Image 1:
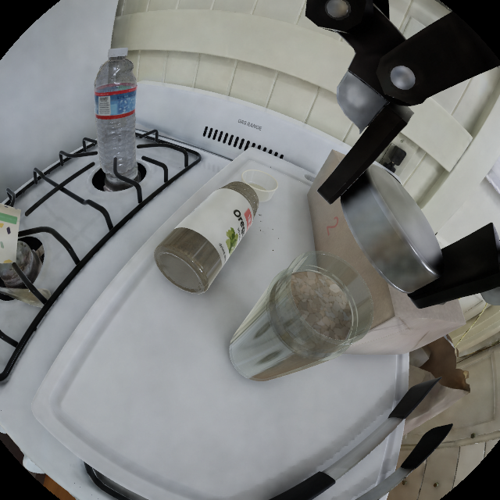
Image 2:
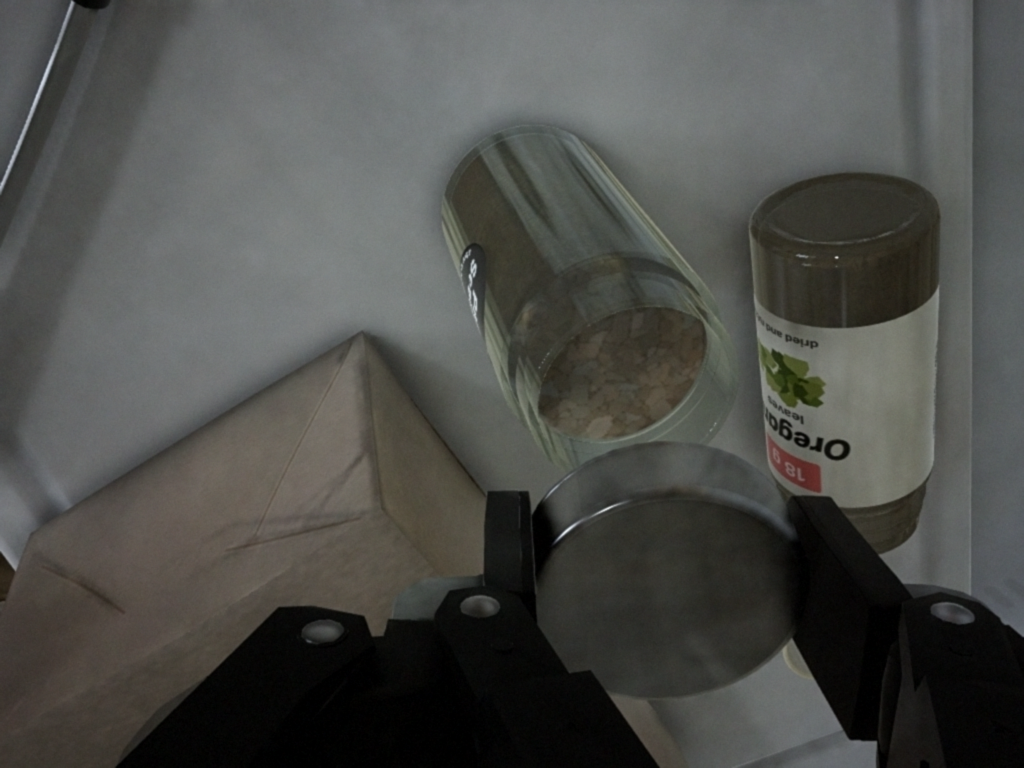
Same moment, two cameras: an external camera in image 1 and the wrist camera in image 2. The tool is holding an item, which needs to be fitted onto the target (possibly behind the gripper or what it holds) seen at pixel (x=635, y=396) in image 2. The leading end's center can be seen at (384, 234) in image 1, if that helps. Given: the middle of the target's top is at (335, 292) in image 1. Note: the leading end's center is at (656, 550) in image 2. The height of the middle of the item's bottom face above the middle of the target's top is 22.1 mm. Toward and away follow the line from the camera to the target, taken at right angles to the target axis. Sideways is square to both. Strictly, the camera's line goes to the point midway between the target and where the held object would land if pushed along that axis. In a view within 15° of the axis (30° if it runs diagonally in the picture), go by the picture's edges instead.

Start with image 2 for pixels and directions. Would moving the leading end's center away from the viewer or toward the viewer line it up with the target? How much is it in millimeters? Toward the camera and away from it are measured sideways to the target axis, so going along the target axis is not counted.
Toward, 13.4 mm
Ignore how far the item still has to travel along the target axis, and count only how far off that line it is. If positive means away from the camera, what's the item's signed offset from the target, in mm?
+13.4 mm
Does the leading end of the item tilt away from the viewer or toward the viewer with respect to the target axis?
Away
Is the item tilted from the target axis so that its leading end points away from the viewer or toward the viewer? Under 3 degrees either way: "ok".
Away
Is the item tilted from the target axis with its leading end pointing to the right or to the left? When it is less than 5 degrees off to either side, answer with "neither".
Right
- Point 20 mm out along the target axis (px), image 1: (370, 260)
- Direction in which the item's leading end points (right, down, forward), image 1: [-0.40, 0.49, 0.77]
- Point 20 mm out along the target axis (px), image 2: (674, 462)
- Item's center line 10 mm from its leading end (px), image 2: (665, 592)
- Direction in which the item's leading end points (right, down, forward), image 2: [-0.02, -0.52, 0.85]
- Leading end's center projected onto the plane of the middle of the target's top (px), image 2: (617, 472)
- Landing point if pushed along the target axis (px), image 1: (350, 270)
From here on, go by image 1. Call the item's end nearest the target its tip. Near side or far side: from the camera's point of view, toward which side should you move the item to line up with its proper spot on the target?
Near side
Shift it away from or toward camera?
Toward
